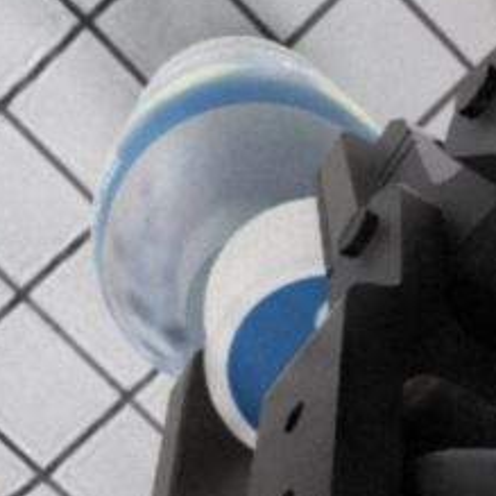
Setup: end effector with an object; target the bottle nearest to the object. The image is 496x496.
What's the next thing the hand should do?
Tilt the object's back end 4 degrees to the right and 9 degrees toward the viewer, pivoting on its leading end. Shift the object 0.008 m to the left and 0.005 m away from the viewer. Then slide it straight on.
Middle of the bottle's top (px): (267, 313)
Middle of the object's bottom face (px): (322, 305)
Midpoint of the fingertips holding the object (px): (323, 315)
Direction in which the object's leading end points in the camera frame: [-0.01, -0.35, 0.94]
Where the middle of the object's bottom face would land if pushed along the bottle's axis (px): (309, 267)
